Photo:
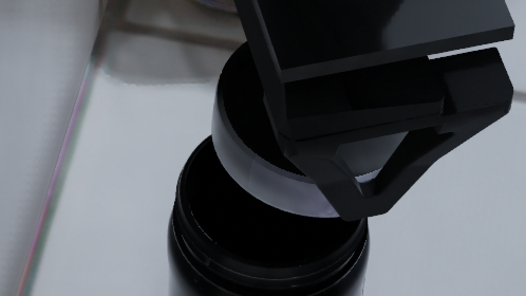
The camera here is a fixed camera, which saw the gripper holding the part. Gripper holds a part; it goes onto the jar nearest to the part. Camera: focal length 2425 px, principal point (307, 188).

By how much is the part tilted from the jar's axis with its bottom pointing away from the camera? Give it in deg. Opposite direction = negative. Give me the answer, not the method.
-2
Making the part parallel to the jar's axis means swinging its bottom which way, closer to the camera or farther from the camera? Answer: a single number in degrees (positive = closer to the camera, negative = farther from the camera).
-2
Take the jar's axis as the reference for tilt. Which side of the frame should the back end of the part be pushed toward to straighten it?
Left
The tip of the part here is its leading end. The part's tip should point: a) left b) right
b
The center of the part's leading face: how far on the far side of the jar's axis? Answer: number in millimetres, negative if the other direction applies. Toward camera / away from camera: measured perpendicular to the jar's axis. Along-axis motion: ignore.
19.8
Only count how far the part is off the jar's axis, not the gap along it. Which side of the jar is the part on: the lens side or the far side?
the far side
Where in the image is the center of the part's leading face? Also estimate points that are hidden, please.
(315, 134)
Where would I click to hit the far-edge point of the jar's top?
(280, 116)
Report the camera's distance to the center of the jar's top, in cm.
74.5 cm
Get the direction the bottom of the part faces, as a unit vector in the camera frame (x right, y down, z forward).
[-0.12, 0.60, 0.79]
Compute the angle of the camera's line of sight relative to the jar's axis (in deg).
36
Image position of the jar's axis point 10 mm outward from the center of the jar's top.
(274, 171)
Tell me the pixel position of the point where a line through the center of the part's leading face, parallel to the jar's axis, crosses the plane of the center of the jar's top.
(314, 142)
